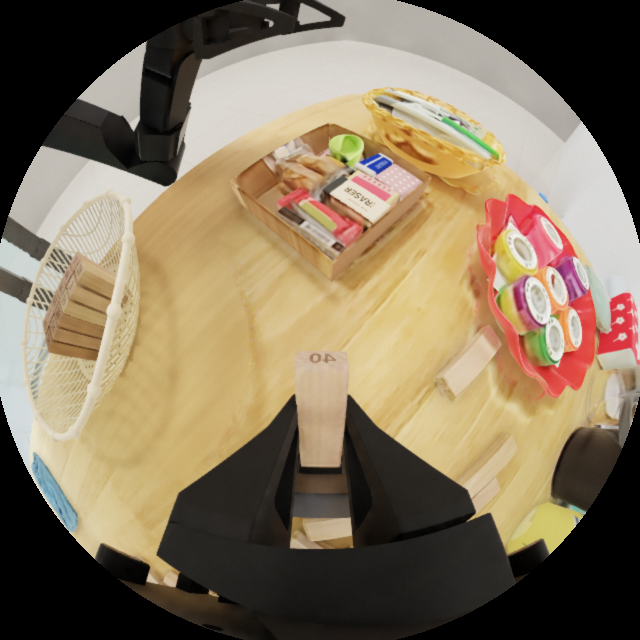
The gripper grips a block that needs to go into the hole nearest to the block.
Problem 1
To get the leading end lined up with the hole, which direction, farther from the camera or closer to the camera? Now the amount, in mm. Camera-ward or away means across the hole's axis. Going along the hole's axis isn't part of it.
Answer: Closer, 0.1 mm

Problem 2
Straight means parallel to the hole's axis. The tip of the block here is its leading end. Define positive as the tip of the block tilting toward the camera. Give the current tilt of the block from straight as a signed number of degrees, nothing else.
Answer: -8

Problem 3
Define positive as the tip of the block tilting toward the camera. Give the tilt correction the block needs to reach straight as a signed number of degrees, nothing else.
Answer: 8

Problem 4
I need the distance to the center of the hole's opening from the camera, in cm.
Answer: 13.9 cm

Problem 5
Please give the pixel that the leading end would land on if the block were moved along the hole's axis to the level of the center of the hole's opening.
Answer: [320, 462]

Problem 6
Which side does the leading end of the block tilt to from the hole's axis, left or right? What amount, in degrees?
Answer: 0°

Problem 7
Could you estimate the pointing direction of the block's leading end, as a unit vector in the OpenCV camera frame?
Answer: [-0.01, 0.95, 0.31]

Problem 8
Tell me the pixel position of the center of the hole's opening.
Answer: [320, 463]

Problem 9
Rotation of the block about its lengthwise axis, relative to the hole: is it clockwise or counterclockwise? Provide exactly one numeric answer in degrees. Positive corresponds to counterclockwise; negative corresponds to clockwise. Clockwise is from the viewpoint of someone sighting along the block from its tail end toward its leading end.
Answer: 0

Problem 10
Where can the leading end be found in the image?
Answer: [320, 458]

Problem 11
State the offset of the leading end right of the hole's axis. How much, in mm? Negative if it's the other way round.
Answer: +0.1

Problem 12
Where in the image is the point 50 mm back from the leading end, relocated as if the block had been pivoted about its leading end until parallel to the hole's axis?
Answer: [321, 382]
